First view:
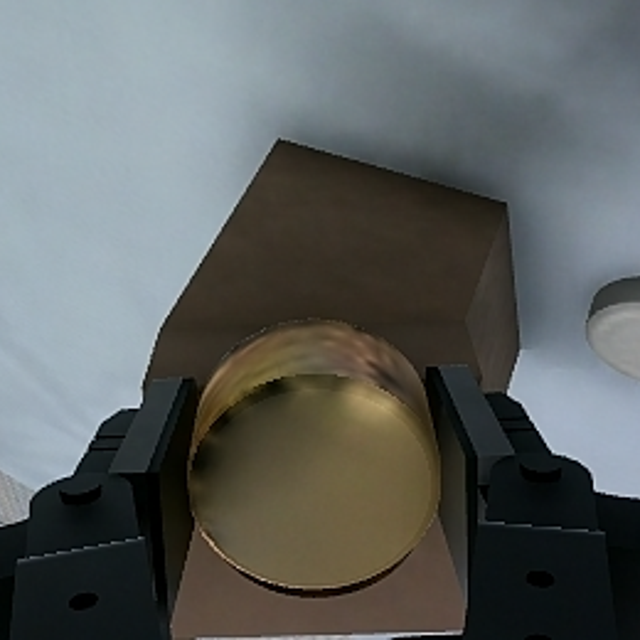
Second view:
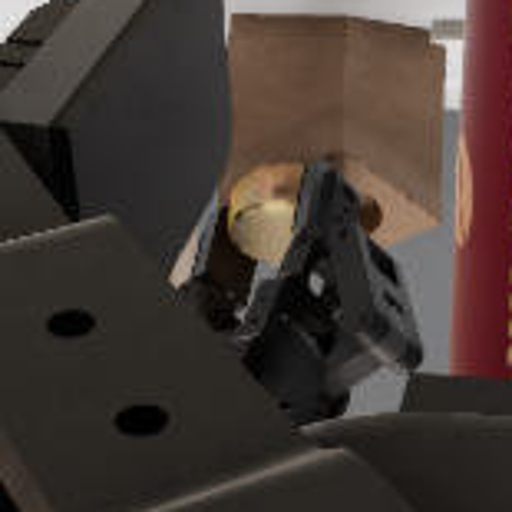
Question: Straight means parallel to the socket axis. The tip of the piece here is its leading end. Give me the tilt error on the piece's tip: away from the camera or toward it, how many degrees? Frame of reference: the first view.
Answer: Away from the camera, 3°
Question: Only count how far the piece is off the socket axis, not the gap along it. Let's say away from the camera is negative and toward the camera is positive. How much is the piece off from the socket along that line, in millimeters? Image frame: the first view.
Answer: +25.2 mm
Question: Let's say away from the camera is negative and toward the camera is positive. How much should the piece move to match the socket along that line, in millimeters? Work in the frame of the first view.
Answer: -25.2 mm
